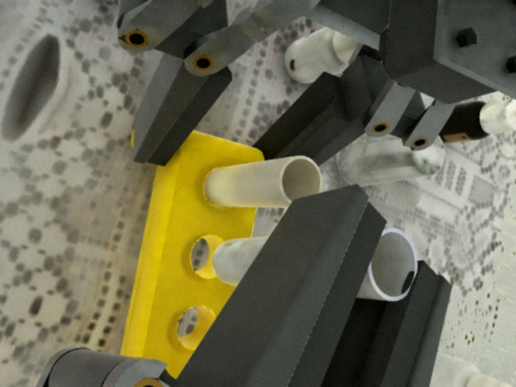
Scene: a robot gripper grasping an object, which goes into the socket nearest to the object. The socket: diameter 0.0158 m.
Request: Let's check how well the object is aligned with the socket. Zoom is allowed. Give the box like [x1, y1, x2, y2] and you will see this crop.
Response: [160, 190, 270, 300]
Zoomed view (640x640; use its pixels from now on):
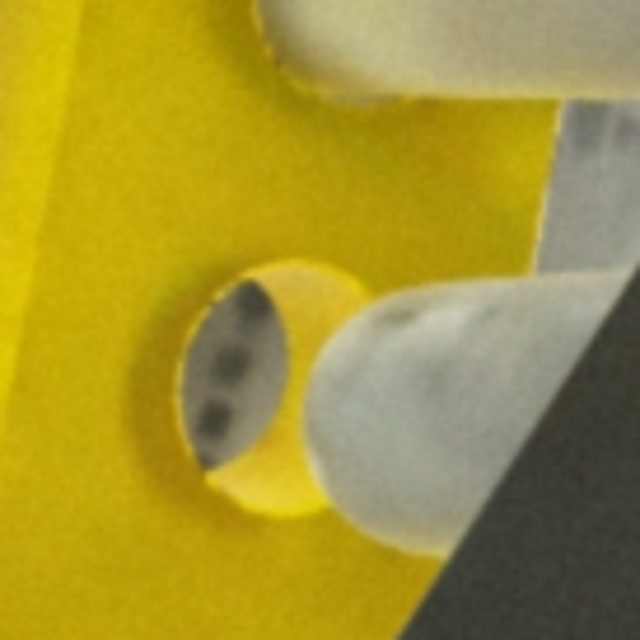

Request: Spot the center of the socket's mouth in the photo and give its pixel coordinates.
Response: (293,388)

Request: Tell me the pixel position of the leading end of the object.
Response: (385,418)

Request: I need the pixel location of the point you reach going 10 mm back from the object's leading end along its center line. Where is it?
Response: (474,419)

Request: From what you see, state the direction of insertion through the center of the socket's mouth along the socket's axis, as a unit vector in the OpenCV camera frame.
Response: [-0.51, 0.01, 0.86]

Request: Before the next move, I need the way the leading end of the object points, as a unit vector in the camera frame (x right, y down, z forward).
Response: [-0.56, 0.10, 0.82]

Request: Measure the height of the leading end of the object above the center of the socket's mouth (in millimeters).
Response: 20

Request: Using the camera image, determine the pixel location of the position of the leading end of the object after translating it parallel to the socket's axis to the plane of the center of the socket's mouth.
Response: (247,386)

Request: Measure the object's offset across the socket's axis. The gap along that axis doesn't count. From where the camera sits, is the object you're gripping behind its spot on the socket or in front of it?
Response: In front

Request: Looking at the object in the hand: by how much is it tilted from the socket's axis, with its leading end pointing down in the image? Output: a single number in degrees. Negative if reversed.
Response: +6
